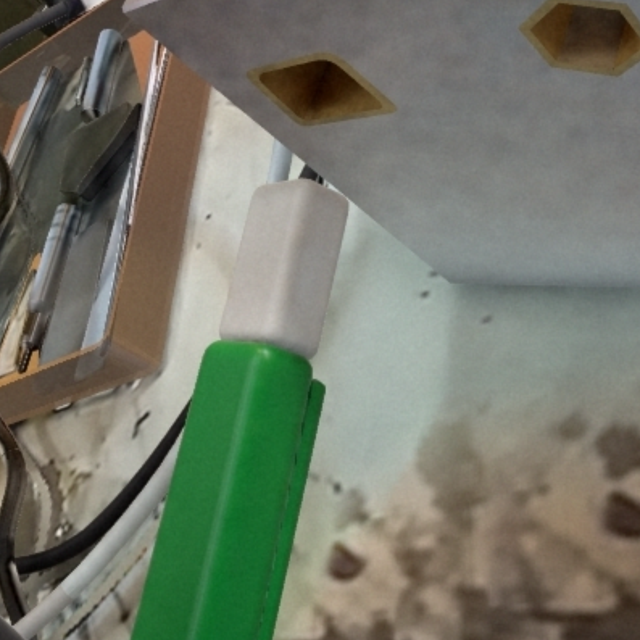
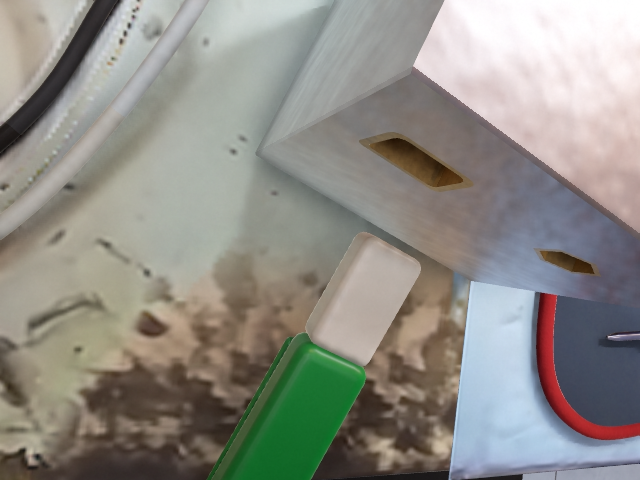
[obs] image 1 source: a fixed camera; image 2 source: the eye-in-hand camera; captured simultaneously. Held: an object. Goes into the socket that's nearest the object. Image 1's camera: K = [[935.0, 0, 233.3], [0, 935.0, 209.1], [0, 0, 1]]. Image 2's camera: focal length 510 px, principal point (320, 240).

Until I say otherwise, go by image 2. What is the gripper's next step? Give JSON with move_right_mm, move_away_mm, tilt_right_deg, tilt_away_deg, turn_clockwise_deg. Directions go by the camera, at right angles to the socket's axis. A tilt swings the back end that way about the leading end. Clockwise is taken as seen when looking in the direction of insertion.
{"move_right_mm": -1.7, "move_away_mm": -2.3, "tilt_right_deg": 5, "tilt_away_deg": -10, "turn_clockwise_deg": 5}
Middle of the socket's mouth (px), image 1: (316, 91)
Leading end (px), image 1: (302, 189)
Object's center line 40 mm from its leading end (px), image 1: (210, 587)
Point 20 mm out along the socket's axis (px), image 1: (250, 250)
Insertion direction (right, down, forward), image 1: [0.37, -0.86, 0.35]
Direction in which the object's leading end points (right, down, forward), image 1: [0.24, -0.94, 0.24]
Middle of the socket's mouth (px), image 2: (416, 163)
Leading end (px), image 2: (391, 245)
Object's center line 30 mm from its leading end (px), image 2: (290, 423)
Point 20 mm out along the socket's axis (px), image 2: (358, 289)
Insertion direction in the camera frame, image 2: [0.43, -0.89, 0.14]
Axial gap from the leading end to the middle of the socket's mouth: 12.0 mm
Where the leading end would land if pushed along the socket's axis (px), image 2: (425, 173)
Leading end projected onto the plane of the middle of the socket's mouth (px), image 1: (340, 95)
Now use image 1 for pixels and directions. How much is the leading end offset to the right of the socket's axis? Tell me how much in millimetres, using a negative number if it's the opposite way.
2.6
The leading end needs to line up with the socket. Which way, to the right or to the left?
Left
